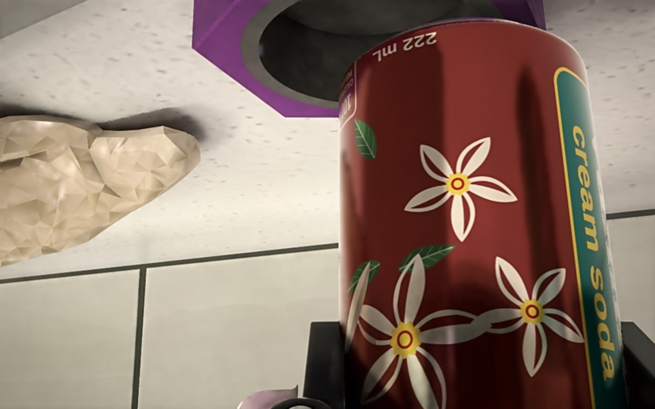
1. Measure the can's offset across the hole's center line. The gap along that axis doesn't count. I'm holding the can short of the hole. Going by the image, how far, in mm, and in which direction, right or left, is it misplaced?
20.6 mm, right
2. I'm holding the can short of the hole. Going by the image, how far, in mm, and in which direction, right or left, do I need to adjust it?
20.6 mm, left
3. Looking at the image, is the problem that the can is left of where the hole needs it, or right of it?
It's right of it.
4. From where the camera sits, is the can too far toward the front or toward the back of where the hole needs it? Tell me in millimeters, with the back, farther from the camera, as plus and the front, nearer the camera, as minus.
-7.8 mm
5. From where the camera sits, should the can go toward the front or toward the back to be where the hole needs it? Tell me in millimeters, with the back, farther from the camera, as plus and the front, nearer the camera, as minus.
+7.8 mm
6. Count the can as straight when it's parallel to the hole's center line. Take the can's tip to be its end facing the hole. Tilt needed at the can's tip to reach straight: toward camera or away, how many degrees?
Toward, 2°
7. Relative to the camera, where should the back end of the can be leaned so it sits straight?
Away from the camera
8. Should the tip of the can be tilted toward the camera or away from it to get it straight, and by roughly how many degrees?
Toward the camera, 2°
